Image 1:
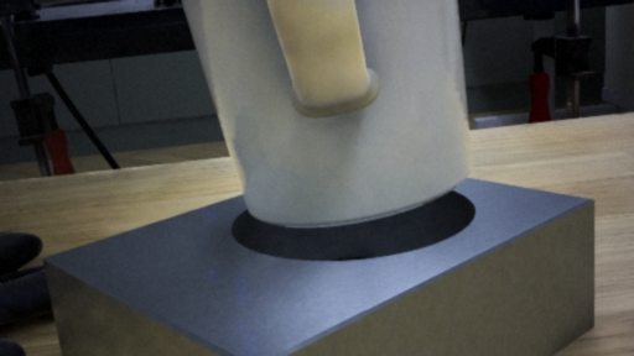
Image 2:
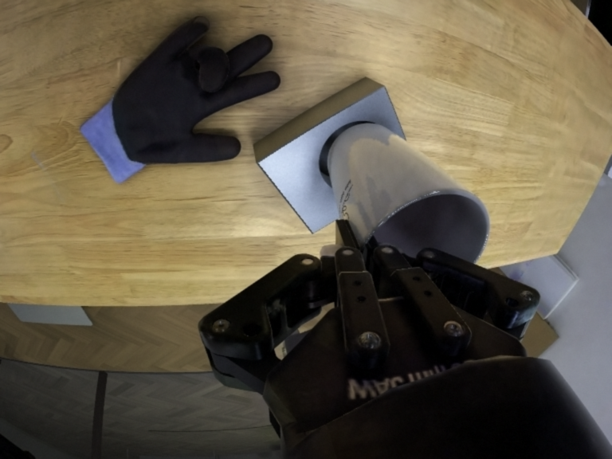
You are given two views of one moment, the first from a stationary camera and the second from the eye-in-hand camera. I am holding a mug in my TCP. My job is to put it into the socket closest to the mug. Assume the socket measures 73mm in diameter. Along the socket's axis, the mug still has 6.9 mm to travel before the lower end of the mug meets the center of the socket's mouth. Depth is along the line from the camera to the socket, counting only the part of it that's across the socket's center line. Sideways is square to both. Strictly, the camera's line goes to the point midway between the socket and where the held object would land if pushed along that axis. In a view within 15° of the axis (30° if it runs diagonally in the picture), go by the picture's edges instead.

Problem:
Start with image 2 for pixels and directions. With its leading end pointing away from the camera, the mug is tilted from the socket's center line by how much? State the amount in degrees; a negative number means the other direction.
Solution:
+6

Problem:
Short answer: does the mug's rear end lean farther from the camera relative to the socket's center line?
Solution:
No

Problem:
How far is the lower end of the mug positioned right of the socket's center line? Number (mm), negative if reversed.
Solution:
+4.6

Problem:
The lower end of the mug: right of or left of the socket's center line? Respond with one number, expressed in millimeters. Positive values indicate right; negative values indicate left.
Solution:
+4.6
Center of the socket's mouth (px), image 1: [352, 214]
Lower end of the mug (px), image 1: [359, 188]
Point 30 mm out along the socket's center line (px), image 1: [343, 117]
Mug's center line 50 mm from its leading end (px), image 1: [326, 24]
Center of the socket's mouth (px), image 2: [357, 158]
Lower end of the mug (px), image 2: [364, 159]
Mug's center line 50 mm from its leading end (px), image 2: [383, 186]
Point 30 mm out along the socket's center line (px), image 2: [371, 174]
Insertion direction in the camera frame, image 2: [-0.22, -0.62, 0.75]
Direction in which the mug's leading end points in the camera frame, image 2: [-0.12, -0.60, 0.79]
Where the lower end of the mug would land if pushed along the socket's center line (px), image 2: [361, 155]
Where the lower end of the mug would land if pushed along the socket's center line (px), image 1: [361, 210]
